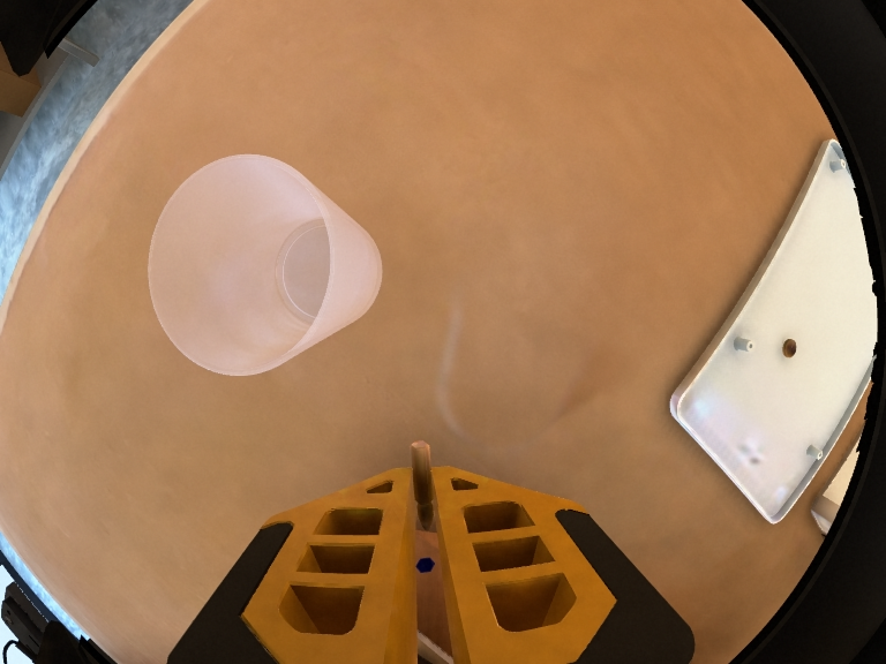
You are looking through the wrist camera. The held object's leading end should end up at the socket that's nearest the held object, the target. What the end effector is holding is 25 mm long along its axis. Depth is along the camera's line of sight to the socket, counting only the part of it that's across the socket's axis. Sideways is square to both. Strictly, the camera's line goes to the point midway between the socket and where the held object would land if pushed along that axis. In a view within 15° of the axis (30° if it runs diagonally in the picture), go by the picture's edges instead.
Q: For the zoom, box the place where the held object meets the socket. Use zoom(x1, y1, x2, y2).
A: zoom(340, 430, 550, 640)
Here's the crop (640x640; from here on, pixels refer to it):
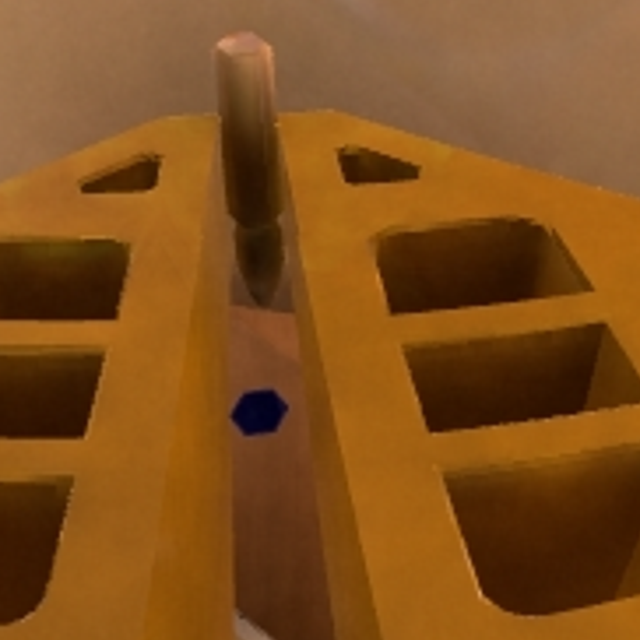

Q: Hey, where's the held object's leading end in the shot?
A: [264, 300]

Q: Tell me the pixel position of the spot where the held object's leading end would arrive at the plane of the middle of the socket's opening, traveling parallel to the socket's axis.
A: [315, 414]

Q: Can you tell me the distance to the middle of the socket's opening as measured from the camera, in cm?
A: 12.6 cm

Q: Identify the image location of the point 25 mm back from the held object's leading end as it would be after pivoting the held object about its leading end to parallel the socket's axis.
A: [181, 103]

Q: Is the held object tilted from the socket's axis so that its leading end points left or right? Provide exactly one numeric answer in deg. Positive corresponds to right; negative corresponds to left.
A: -13

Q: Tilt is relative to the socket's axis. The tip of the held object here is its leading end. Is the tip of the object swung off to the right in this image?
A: No.

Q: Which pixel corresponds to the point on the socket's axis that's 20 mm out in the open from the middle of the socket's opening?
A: [203, 302]

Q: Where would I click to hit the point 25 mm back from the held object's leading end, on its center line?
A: [240, 44]

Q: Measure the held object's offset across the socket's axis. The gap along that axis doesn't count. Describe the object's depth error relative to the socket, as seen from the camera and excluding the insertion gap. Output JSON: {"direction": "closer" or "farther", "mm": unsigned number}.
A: {"direction": "closer", "mm": 2.9}

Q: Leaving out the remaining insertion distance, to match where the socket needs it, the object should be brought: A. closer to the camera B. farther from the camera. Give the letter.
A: B

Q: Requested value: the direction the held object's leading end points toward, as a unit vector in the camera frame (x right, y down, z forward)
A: [0.05, 0.97, 0.24]

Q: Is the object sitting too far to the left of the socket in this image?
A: No

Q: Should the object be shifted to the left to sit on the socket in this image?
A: Yes

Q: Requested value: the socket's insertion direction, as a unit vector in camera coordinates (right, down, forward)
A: [0.20, 0.86, 0.47]

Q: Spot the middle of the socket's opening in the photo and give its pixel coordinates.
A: [259, 412]

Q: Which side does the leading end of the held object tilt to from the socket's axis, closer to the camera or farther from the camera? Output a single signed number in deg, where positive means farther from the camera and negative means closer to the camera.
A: -11
